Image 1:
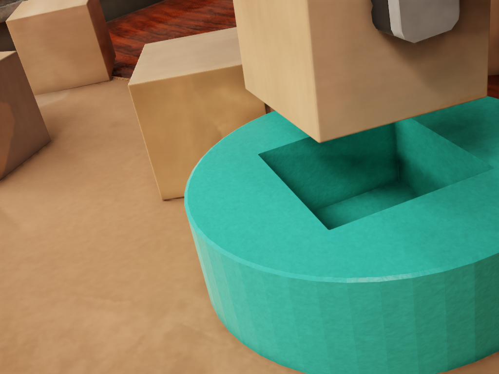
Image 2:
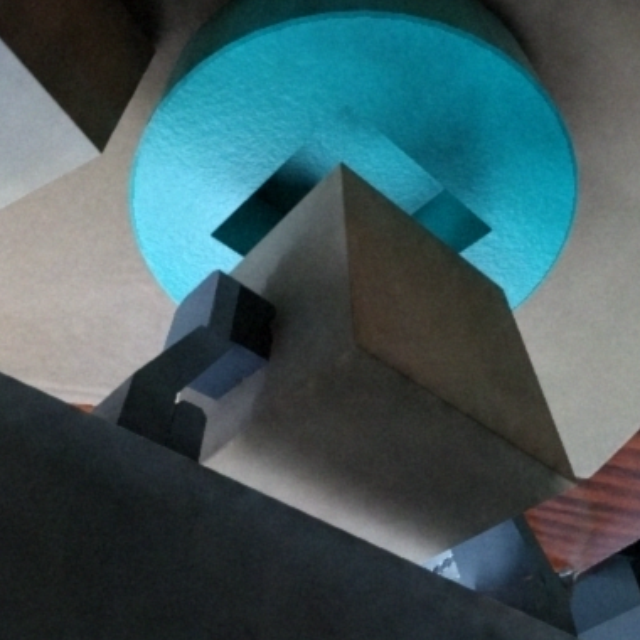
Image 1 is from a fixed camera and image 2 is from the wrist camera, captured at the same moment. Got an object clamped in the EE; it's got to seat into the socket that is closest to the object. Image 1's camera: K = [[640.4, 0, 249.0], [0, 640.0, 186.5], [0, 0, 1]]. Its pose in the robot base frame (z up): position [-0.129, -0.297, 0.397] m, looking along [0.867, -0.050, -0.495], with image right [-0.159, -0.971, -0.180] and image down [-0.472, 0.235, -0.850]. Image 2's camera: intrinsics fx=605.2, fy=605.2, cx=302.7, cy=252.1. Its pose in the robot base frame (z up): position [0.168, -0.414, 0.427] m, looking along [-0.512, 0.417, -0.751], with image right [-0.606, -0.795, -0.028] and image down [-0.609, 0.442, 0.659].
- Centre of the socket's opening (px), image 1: [366, 160]
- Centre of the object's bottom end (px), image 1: [356, 93]
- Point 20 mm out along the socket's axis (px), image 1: [361, 109]
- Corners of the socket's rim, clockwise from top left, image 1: [257, 154], [394, 108], [495, 168], [328, 230]
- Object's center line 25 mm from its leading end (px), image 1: [352, 19]
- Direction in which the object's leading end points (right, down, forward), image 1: [0.12, 0.88, 0.45]
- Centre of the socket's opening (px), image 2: [349, 232]
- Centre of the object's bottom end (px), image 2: [349, 295]
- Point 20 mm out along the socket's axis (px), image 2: [351, 277]
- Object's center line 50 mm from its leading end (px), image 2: [364, 453]
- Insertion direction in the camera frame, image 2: [0.03, -0.66, 0.75]
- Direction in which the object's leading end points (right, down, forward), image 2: [0.00, -0.60, 0.80]
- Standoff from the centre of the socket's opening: 26 mm
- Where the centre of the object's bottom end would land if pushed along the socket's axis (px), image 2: [347, 234]
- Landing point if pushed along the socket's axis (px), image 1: [363, 161]

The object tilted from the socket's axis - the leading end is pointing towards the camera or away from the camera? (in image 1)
Towards

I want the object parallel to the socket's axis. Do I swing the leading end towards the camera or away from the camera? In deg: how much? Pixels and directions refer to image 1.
Away, 3°

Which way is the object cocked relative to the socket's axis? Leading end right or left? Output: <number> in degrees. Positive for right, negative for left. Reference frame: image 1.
-3

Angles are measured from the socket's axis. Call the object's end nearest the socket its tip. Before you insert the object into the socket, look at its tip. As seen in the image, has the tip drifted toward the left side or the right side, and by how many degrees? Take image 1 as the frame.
The left side, 3 degrees

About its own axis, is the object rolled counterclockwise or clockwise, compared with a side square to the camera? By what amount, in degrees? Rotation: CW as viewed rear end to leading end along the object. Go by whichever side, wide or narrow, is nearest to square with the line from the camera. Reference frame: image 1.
Counterclockwise, 28°

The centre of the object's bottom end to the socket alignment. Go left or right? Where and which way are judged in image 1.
Right

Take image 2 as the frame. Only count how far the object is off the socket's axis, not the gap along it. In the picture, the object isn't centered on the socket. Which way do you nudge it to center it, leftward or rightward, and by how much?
Rightward, 1 mm

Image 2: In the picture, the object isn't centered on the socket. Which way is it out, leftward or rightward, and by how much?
Leftward, 1 mm
